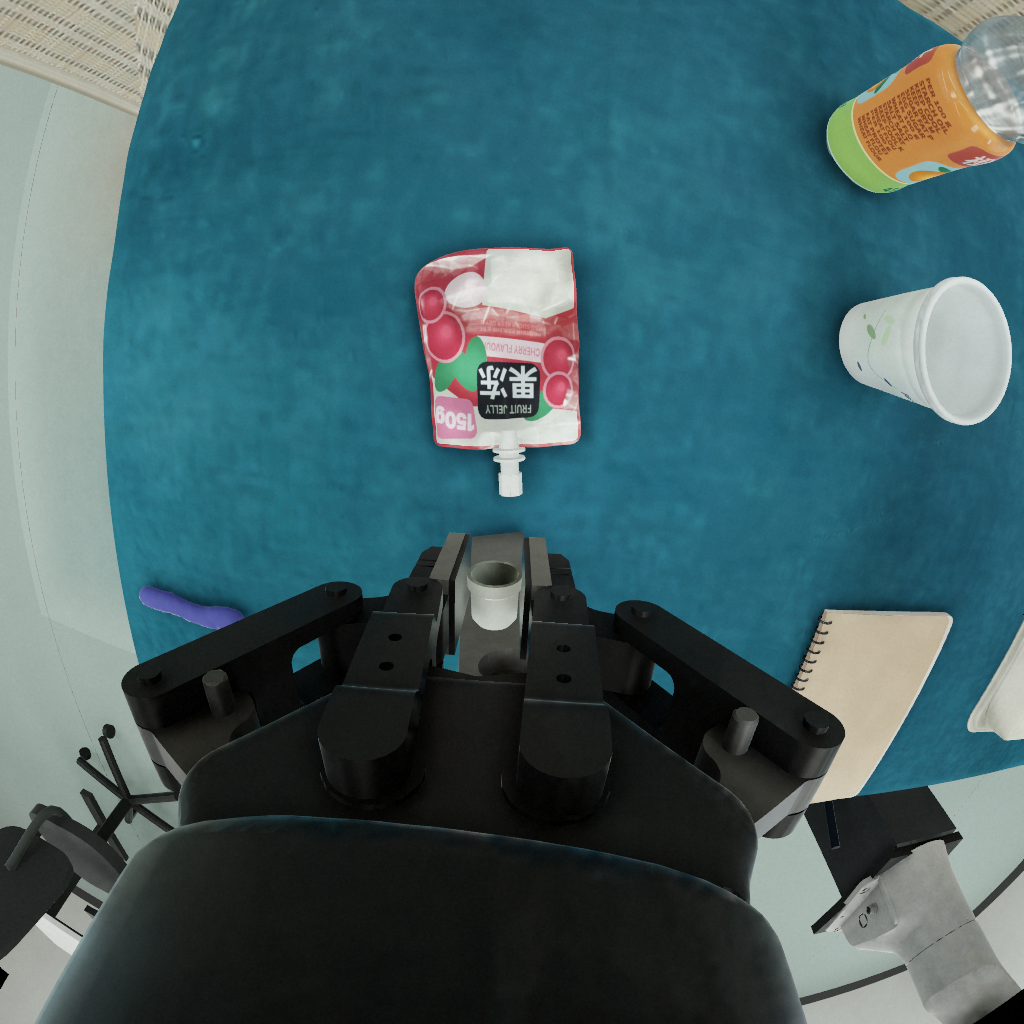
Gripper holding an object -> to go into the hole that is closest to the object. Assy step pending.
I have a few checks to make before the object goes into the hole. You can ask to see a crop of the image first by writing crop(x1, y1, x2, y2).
crop(380, 590, 600, 810)
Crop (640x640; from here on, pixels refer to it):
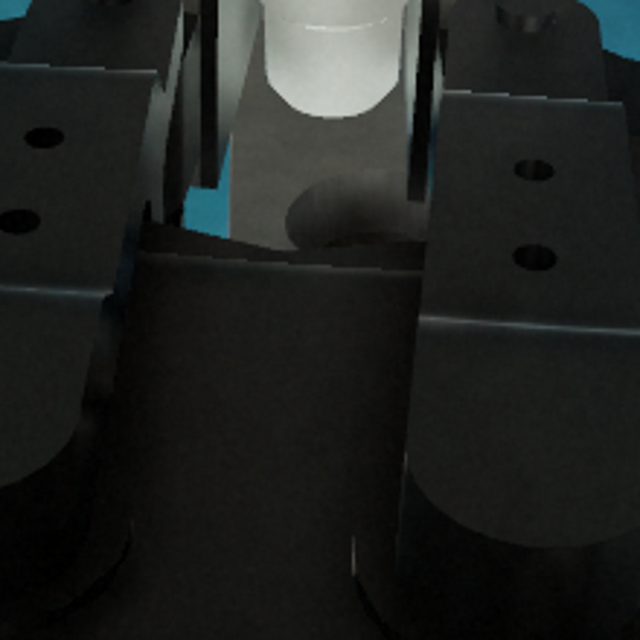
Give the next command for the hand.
Swing the object's back end 5.9° left and 4.3° to the far side, pivoting on its leading end. Shift the object 2 mm right and 11 mm to the far side. Then guide it straight in.
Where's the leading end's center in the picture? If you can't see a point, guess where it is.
(332,85)
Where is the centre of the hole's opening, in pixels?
(367,216)
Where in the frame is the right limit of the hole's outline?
(451,206)
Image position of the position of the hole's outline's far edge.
(362,170)
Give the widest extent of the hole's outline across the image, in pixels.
165 px
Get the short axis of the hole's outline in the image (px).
96 px
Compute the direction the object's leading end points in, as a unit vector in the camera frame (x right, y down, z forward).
[-0.03, 0.92, 0.38]
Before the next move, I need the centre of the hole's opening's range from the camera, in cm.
18.7 cm
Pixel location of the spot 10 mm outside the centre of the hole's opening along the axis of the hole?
(360,149)
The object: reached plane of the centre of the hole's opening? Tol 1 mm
no
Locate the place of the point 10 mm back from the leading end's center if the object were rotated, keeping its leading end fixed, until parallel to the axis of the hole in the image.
(323,5)
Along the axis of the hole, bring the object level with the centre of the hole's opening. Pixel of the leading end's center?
(353,272)
